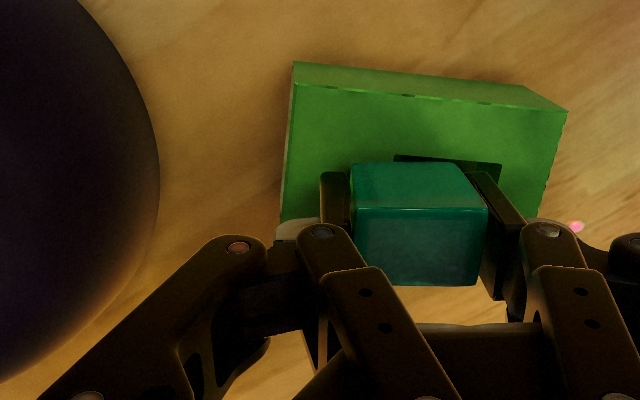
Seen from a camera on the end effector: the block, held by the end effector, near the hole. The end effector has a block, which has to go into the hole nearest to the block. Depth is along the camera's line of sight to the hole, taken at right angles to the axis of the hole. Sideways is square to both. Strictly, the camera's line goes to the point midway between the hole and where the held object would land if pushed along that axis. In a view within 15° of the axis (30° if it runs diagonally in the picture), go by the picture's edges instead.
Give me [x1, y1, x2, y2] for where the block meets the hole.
[240, 80, 560, 400]
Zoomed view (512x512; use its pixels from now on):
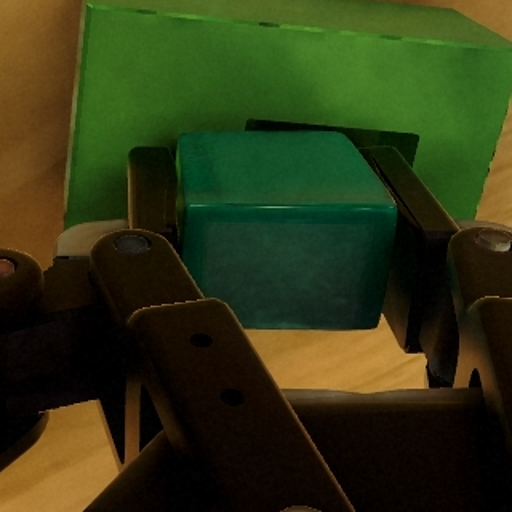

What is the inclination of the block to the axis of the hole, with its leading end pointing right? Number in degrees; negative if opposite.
3

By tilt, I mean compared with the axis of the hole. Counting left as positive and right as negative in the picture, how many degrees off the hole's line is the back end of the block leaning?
3°

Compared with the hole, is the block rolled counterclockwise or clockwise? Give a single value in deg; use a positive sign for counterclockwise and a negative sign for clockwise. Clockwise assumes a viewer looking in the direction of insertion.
6

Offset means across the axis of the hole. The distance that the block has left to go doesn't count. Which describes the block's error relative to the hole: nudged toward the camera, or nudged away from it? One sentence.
It's nudged toward the camera.

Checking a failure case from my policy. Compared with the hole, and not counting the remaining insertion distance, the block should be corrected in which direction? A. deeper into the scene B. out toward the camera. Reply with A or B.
A
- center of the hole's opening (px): (320, 188)
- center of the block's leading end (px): (256, 189)
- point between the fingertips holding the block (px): (258, 190)
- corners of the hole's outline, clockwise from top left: (246, 117), (421, 134), (389, 254), (224, 241)
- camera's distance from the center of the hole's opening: 18.1 cm
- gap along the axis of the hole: 2.6 mm
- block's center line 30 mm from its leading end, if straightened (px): (290, 262)
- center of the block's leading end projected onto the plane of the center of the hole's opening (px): (254, 183)
